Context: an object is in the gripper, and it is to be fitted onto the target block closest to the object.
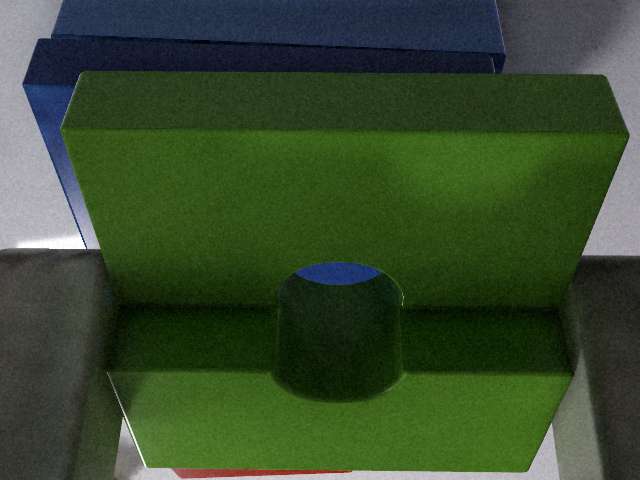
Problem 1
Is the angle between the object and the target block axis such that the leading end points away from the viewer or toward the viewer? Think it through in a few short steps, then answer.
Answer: If it were straight, the object would be seen about 55° from end-on
It's seen about 49° from end-on
Its back end leans 55 - 49 = 6° toward the viewer, so its leading end points away from the viewer
Final answer: away
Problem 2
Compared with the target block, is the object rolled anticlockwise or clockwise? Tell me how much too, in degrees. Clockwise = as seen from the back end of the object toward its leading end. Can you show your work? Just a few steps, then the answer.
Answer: Across its leading end, its midline runs from (129,245) to (548,248)
Matched to the target block, that would run from (127,240) to (546,253)
So it's rolled about 2° anticlockwise
Final answer: anticlockwise, 2°
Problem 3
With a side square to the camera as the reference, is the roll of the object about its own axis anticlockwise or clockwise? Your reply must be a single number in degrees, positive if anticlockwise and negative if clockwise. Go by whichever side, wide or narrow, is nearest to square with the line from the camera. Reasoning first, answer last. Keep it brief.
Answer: Across its leading end, its midline runs from (129,245) to (548,248)
Square to the camera, that would run from (130,247) to (549,246)
So it's rolled about 1° clockwise
Final answer: -1
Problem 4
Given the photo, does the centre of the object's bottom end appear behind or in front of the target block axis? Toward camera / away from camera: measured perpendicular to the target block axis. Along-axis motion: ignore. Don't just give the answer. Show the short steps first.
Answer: Leading end at (338,246), target block at (267,232)
Gap along the axis ≈ 18.6 mm
Pushed straight on, it lands at (338,148)
Its miss has a component of 86.2 px toward the viewer
Scale that way ≈ 3.72 px/mm
Offset = 86.2 / 3.72 = 23.2 mm
Final answer: in front
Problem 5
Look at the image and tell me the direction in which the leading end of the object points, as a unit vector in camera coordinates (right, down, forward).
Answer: [0.01, -0.75, 0.66]
